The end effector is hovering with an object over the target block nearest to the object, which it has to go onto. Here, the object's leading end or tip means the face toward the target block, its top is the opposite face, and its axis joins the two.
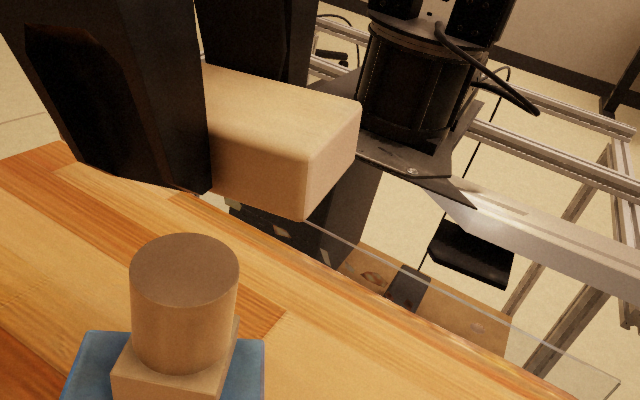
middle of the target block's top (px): (186, 265)
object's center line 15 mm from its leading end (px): (206, 91)
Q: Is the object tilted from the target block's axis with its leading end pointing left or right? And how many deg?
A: right, 6.7°
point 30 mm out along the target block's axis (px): (192, 174)
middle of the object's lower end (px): (210, 153)
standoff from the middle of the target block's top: 36 mm
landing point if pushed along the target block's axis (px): (200, 267)
